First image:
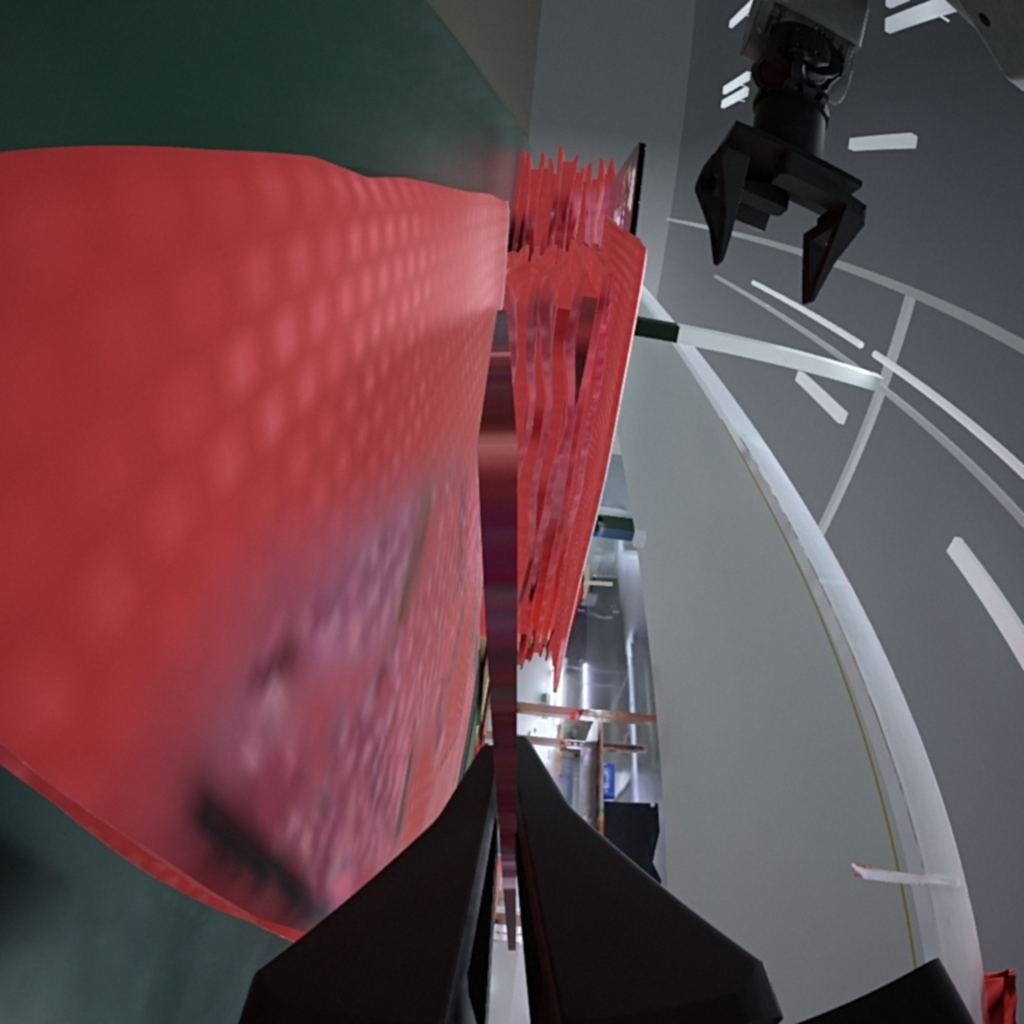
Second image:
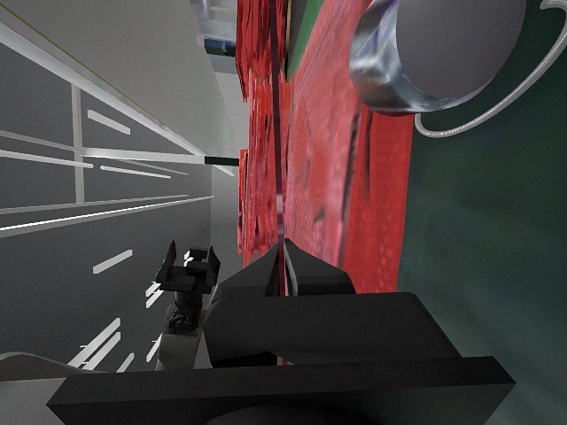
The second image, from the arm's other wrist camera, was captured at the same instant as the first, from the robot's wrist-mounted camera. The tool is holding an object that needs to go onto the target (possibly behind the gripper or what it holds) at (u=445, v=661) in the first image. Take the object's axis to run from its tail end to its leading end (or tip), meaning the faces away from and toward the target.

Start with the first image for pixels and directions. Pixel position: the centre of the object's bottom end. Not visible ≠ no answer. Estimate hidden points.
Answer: (501, 679)

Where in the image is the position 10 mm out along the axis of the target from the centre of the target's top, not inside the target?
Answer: (474, 666)

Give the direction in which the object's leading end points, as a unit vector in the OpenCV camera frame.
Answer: [-1.00, 0.01, -0.01]

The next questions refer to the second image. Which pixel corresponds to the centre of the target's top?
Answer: (302, 193)

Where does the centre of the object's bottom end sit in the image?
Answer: (281, 182)

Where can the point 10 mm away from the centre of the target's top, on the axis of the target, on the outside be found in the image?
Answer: (291, 192)

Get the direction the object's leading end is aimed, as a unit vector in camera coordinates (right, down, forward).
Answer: [1.00, -0.03, 0.01]

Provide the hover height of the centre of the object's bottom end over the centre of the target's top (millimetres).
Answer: 20.1

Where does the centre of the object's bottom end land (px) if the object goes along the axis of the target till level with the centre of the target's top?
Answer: (302, 184)

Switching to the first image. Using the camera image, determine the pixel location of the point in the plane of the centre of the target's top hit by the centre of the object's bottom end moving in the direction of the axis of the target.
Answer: (447, 671)

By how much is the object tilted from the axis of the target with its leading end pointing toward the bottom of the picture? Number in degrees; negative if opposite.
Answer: 8

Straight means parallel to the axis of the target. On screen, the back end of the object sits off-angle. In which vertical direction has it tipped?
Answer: Up

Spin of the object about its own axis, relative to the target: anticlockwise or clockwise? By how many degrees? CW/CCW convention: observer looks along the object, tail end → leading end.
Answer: 4° clockwise

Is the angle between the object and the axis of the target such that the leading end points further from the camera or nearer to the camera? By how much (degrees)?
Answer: 0°

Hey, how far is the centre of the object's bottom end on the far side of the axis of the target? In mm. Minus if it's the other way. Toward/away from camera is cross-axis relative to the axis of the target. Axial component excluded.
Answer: 8.5

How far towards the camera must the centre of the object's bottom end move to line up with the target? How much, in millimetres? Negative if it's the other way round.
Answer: 8.5
